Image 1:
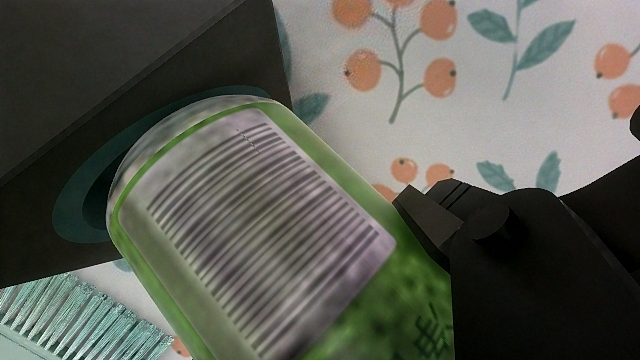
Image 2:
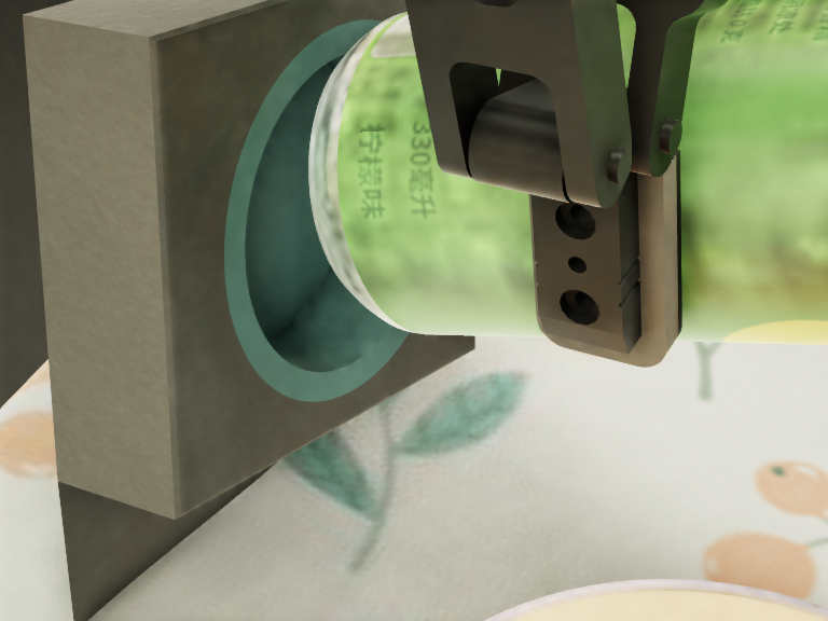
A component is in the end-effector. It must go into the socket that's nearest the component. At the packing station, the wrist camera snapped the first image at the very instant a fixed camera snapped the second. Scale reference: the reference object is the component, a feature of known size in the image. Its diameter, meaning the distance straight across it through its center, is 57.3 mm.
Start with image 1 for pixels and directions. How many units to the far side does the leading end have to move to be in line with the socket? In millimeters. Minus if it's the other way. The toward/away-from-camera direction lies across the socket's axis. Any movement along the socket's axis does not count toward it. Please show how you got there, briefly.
Image 1: leading end at (206, 163), socket at (190, 169)
Image 2: leading end at (387, 173), socket at (348, 213)
Let g be the gap along the axis, d the offset away from image 1's camera, and s the offset to the right in image 1
s ≈ 4.4 mm
In image 1 it looks 1.3 mm out along the axis: 0.93 g + 0.38 d - 0.01 s = 1.3
In image 2 it looks -8.4 mm across the axis (down is positive): 0.98 d - 0.19 s = -8.4
Solving: g = 4.6 mm, d = -7.7 mm
Final answer: 7.7
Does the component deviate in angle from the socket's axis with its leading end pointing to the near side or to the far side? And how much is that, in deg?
11 degrees to the far side
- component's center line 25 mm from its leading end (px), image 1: (259, 224)
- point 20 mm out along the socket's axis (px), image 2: (440, 233)
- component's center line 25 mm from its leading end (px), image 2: (506, 170)
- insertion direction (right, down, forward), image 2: [-0.82, -0.20, 0.54]
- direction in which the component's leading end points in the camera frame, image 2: [-0.83, -0.02, 0.56]
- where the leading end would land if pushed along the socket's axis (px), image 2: (367, 169)
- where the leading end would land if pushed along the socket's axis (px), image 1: (196, 152)
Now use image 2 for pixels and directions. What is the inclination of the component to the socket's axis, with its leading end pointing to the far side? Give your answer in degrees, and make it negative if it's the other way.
1
